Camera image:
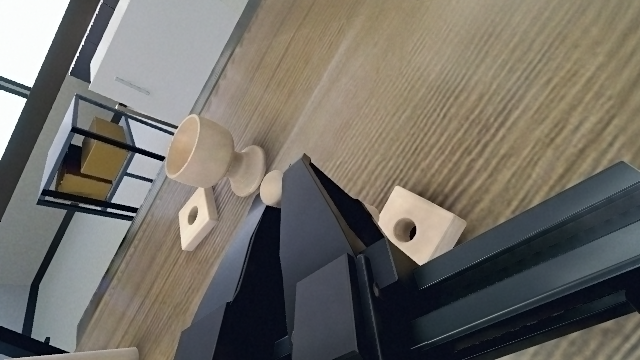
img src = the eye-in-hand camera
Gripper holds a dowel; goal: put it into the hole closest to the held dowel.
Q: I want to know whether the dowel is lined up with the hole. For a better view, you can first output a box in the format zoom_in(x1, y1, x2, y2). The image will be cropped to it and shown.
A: zoom_in(340, 170, 450, 280)
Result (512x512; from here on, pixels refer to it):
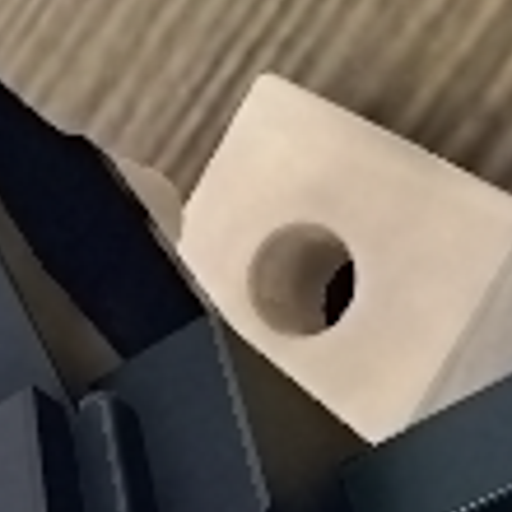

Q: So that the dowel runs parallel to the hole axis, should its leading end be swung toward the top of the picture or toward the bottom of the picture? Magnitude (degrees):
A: down, 1 degree

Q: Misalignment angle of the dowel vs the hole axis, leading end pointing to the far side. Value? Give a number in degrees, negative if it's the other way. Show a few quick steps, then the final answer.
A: If it were straight, the dowel would be seen about 35° from end-on
It's seen about 30° from end-on
Its tail end leans 35 - 30 = 5° to the near side, so its leading end points to the far side
Answer: 5

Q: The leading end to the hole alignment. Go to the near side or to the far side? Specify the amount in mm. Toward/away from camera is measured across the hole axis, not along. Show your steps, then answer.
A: Leading end at [134, 222], hole at [298, 278]
Gap along the axis ≈ 20.4 mm
Pushed straight in, it lands at [257, 268]
Its miss has a component of 42.2 px to the far side
Scale that way ≈ 10.36 px/mm
Offset = 42.2 / 10.36 = 4.1 mm
Answer: near side, 4.1 mm
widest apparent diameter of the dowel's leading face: 113 px
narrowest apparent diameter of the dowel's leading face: 99 px
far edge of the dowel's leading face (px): [89, 205]
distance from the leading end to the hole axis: 4.1 mm
